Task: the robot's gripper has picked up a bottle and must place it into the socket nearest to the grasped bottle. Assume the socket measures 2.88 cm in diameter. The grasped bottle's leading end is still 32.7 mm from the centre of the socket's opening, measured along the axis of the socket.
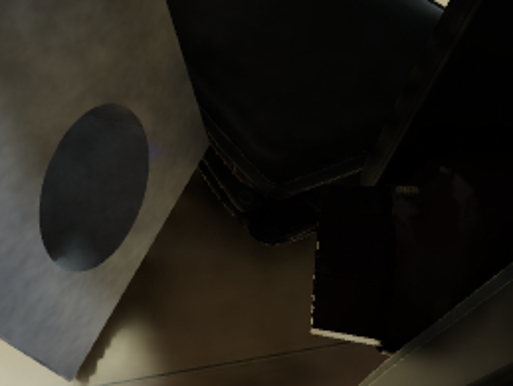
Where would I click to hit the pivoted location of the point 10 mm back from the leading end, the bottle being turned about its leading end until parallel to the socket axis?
(417, 292)
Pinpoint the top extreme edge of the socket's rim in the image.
(127, 107)
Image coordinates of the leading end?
(314, 259)
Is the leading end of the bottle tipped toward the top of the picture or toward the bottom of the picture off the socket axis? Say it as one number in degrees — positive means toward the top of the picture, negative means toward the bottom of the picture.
-14
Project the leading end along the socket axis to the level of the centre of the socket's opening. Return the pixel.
(102, 192)
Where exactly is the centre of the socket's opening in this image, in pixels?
(100, 190)
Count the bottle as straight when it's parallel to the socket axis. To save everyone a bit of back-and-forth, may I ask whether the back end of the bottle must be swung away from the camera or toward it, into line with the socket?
Toward
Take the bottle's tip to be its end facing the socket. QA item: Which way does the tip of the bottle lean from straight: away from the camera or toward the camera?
The tip leans 10° toward the camera.
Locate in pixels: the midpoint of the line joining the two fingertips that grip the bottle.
(460, 315)
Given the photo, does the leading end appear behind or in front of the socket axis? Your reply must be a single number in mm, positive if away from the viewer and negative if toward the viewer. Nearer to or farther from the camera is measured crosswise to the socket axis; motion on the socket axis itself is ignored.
0
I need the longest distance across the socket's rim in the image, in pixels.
174
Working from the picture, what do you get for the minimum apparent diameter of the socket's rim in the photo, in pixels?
100
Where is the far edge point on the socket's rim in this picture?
(142, 204)
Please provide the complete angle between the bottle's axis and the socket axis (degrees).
17
